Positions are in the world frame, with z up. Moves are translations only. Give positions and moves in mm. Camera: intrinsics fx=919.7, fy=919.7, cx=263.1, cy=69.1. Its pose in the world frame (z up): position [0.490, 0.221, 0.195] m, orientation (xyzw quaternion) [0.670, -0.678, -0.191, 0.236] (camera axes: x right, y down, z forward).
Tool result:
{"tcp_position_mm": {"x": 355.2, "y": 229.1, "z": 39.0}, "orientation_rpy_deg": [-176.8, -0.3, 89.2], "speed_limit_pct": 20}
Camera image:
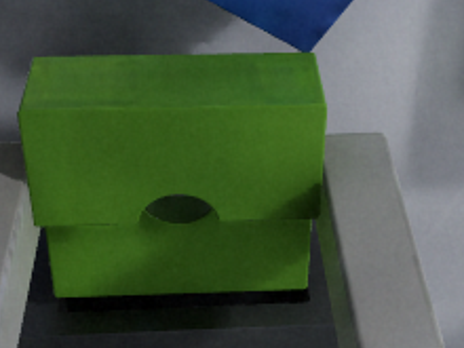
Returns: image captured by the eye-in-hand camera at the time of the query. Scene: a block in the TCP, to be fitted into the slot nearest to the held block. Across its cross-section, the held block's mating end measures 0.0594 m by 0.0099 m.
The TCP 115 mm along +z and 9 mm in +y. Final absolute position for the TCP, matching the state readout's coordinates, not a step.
{"x": 355.2, "y": 238.1, "z": 154.0}
